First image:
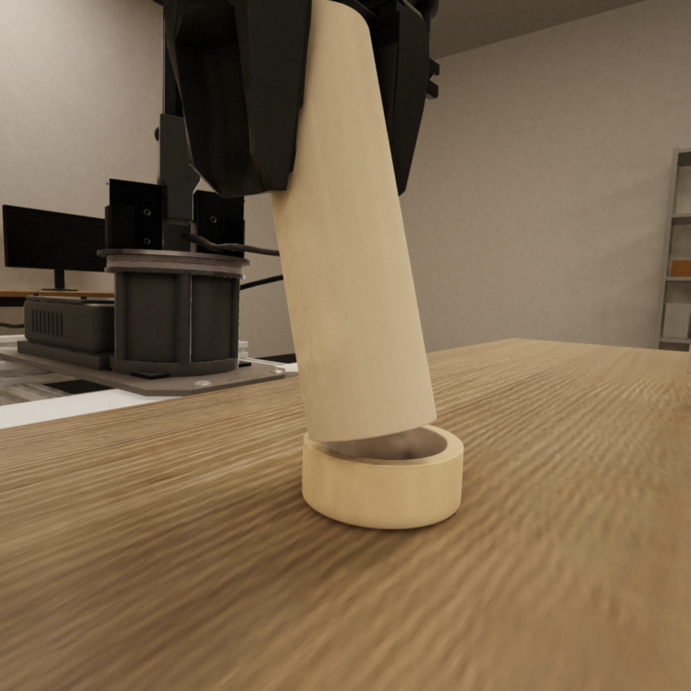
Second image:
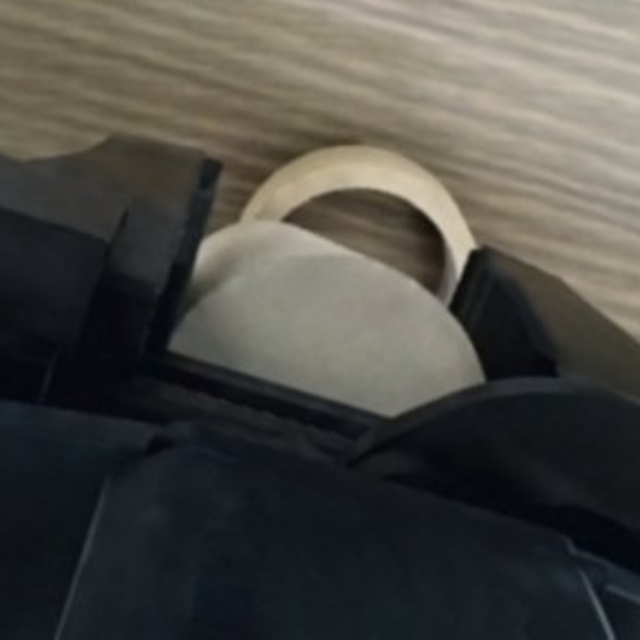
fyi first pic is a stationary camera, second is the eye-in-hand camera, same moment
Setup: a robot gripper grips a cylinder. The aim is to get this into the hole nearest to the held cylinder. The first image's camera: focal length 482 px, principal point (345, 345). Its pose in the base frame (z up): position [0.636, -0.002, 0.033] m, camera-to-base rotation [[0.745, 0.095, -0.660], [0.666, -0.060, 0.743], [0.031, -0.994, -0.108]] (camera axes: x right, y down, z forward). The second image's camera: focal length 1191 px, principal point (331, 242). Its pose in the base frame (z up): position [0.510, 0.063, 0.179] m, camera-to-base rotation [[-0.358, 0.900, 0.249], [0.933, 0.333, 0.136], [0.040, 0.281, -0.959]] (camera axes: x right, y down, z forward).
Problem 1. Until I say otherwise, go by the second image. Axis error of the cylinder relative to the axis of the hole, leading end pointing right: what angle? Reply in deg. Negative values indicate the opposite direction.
-5
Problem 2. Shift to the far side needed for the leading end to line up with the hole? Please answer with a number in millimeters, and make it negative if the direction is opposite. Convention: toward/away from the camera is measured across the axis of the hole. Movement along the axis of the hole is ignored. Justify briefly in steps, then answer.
The second image: leading end at (262, 312), hole at (356, 286)
The first image: leading end at (372, 427), hole at (382, 437)
Let g be the gap along the axis, d the offset away from the second image's camera, and s the offset to the right in the second image
s ≈ -15.2 mm
In the second image it looks 1.3 mm out along the axis: 0.32 g + 0.94 d + 0.12 s = 1.3
In the first image it looks 2.0 mm out along the axis: 0.96 g - 0.06 d + 0.28 s = 2.0
Solving: g = 6.6 mm, d = 1.1 mm
So: -1.1
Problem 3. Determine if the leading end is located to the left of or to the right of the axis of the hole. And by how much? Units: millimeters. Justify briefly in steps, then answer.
Leading end at (262, 312), hole at (356, 286)
Gap along the axis ≈ 6.7 mm
Pushed straight in, it lands at (262, 298)
Its miss has a component of 93.9 px left
Scale that way ≈ 6.18 px/mm
Offset = 93.9 / 6.18 = 15.2 mm
So: 15.2 mm left
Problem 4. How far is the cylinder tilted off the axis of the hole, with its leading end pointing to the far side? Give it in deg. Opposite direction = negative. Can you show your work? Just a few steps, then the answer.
If it were straight, the cylinder would be seen about 20° from end-on
It's seen about 7° from end-on
Its rear end leans 20 - 7 = 13° to the near side, so its leading end points to the far side
So: 13
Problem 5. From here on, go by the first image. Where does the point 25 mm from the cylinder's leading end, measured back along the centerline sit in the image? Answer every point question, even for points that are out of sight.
(354, 319)
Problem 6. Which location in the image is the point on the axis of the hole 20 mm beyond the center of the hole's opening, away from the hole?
(385, 360)
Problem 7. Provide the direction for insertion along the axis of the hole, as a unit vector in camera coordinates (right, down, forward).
[-0.03, 0.99, 0.11]
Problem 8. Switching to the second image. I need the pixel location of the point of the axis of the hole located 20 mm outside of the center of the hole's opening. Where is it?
(364, 330)
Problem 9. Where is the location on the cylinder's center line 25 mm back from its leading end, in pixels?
(271, 332)
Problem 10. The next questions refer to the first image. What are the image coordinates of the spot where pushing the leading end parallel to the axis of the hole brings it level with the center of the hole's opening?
(371, 456)
